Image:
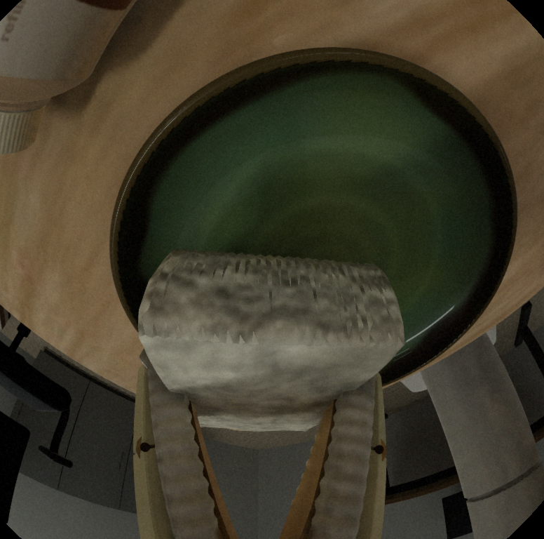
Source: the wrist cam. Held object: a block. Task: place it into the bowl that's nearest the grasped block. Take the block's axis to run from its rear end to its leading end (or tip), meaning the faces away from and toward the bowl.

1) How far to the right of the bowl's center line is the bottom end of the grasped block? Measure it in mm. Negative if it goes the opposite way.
-36.0

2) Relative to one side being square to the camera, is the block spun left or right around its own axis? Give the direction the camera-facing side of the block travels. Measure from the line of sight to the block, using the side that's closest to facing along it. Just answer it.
right

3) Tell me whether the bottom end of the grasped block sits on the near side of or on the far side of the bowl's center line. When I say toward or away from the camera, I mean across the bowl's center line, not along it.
far side

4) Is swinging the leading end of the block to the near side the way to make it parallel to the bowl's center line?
no

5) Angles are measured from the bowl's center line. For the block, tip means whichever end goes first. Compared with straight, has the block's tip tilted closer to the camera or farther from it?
Closer to the camera.
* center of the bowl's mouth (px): [341, 316]
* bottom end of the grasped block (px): [262, 346]
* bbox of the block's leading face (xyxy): [168, 246, 379, 387]
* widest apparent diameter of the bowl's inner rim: 401 px
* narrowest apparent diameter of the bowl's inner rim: 329 px
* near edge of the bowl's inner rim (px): [327, 59]
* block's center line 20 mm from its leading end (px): [262, 389]
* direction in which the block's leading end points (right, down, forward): [0.00, -0.68, 0.73]
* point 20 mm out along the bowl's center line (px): [350, 354]
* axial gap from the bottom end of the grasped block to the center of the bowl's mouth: 7.4 mm
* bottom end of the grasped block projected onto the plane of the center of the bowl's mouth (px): [263, 333]
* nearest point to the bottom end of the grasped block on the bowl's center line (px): [344, 329]
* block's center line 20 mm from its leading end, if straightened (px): [262, 387]
